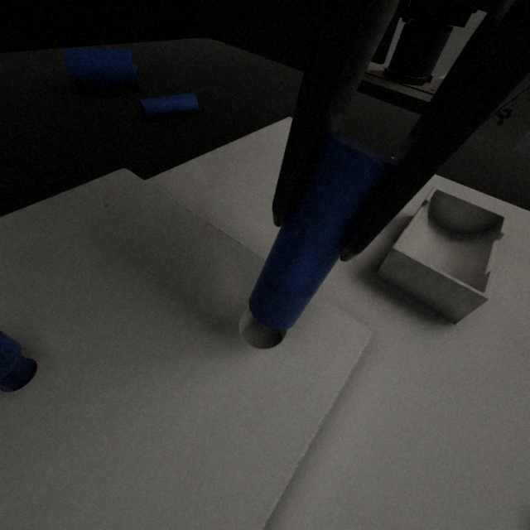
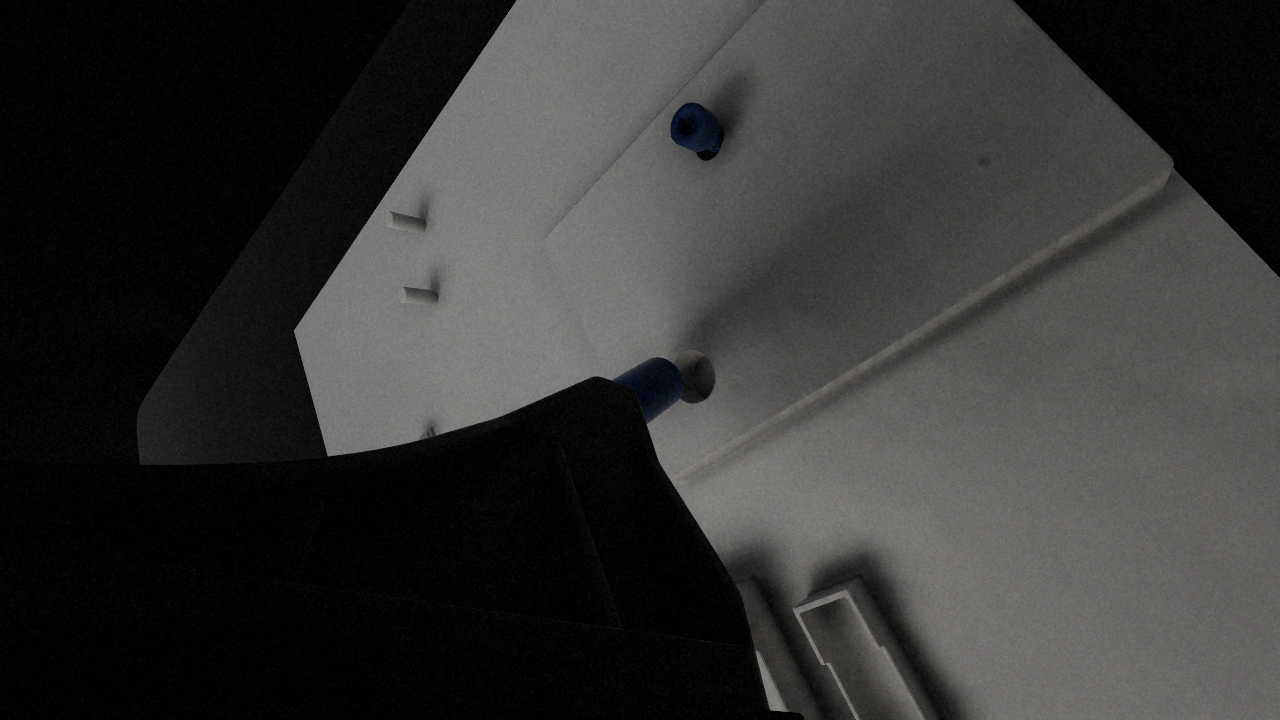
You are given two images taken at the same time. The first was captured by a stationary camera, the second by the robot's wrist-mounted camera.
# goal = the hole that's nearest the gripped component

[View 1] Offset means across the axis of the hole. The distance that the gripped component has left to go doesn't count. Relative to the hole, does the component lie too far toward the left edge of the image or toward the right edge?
It lies too far toward the right edge.
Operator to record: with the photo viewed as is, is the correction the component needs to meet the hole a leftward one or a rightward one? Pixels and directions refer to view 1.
Leftward
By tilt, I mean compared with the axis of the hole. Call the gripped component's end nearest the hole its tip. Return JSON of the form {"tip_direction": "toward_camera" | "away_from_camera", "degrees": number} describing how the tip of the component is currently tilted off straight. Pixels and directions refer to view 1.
{"tip_direction": "toward_camera", "degrees": 12.8}
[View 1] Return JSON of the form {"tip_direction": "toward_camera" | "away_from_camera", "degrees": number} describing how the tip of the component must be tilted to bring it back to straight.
{"tip_direction": "away_from_camera", "degrees": 12.8}
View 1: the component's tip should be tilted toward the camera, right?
no
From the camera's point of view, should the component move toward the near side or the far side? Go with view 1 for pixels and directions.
Toward the far side.
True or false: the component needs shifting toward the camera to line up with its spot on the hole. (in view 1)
False
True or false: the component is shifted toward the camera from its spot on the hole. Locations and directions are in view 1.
True
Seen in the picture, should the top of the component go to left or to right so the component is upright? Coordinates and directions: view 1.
left
